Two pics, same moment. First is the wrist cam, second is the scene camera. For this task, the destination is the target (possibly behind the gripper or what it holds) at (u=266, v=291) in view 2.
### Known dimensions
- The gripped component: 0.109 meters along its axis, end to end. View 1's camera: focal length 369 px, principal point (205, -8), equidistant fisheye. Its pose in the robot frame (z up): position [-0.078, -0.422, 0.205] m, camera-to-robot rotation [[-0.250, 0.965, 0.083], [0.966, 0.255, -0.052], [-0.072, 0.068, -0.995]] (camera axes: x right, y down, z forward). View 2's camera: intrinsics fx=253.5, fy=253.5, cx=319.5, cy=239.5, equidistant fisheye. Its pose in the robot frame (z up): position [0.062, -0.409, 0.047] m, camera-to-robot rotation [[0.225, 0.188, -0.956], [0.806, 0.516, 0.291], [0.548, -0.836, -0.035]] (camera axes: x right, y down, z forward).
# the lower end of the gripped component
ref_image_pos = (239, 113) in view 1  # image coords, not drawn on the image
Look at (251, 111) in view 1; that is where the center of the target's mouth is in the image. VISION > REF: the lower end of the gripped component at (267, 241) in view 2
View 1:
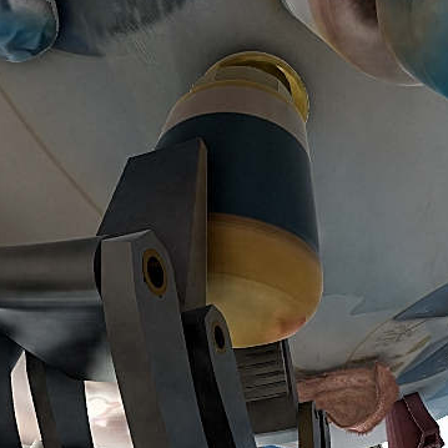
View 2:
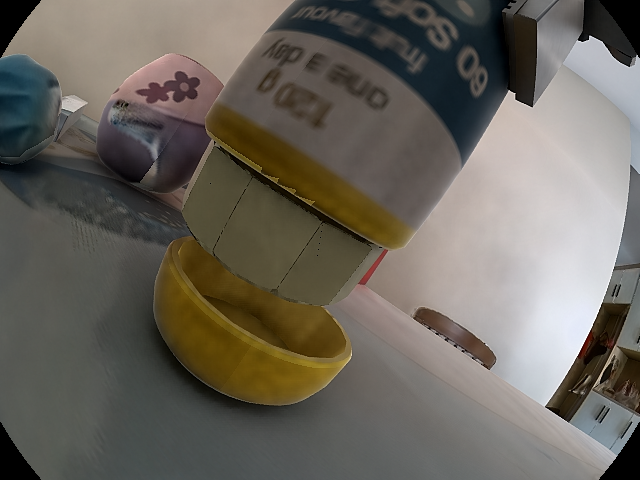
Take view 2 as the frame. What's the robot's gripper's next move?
Swing the gripped component's tail end 12 degrees further from the camera, pivoting on its leading end. Move the gripped component 8 mm to the right and 1 mm nearer to the camera. Then push it straight in.
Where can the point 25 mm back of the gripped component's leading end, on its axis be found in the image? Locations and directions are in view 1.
(235, 144)
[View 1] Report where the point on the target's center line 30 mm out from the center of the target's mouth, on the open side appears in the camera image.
(254, 136)
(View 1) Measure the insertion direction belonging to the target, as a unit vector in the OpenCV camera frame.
[0.07, -0.07, 1.00]
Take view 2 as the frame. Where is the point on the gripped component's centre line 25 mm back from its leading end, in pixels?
(315, 167)
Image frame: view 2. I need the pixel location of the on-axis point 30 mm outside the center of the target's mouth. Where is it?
(322, 205)
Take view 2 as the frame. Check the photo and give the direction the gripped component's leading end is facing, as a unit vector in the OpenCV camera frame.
[-0.56, 0.79, 0.25]
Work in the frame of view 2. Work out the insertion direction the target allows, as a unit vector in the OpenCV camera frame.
[-0.55, 0.84, 0.04]
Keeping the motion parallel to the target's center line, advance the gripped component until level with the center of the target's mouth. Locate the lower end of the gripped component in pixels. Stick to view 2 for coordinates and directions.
(245, 277)
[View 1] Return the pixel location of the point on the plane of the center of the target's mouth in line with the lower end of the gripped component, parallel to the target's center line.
(239, 104)
